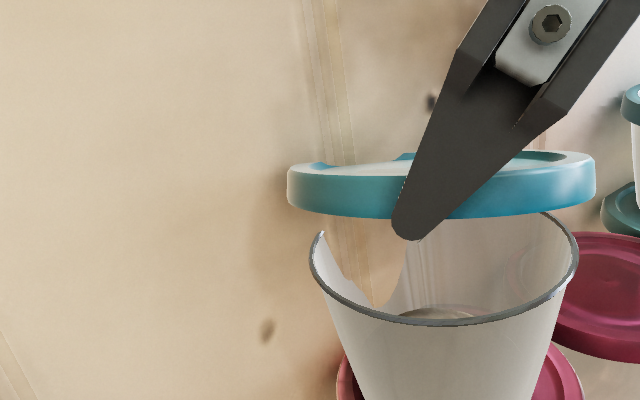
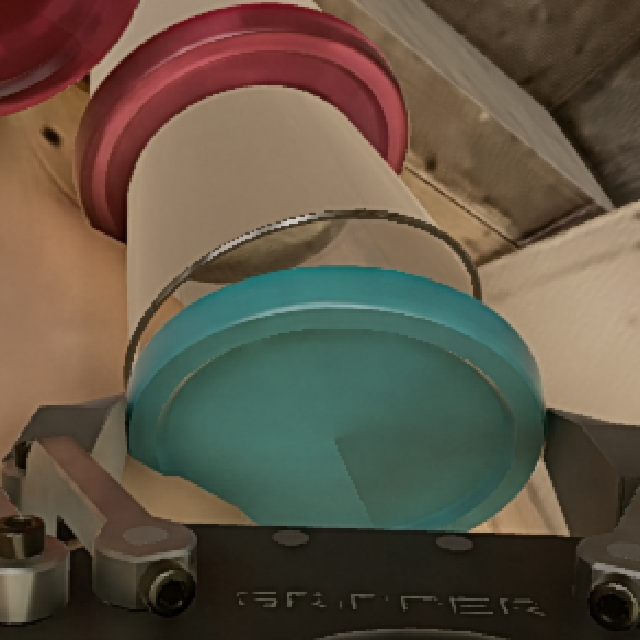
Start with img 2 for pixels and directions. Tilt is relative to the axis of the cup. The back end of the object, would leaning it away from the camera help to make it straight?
Yes
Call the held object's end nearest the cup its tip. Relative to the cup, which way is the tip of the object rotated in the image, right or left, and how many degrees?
Right, 14.8 degrees
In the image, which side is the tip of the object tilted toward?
Right
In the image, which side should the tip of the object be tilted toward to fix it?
Left
